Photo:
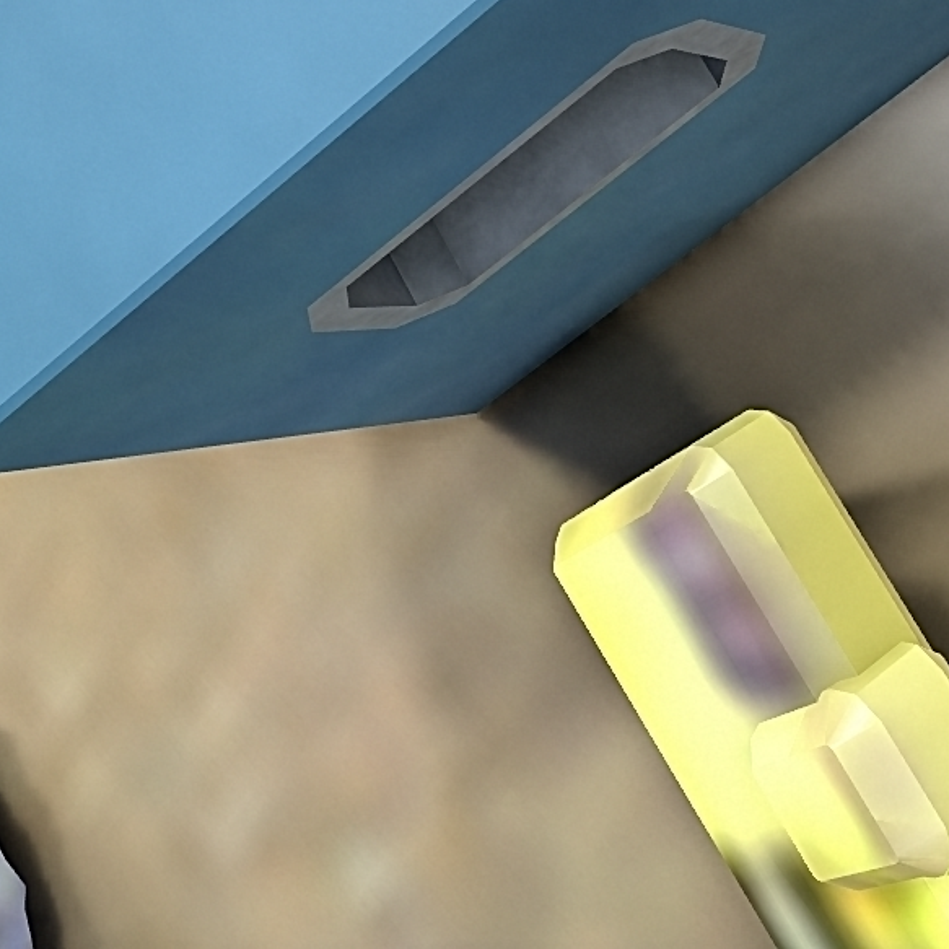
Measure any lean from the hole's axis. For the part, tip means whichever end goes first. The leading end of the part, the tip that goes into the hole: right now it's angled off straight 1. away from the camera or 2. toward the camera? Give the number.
2
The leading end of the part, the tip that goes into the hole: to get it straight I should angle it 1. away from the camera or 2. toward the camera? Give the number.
1
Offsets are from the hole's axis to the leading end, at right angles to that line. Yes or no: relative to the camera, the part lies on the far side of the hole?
Yes
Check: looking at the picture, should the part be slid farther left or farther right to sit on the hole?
Farther right
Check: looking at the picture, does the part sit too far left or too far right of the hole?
Too far left
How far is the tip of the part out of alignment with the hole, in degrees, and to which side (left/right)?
1.5 degrees, left
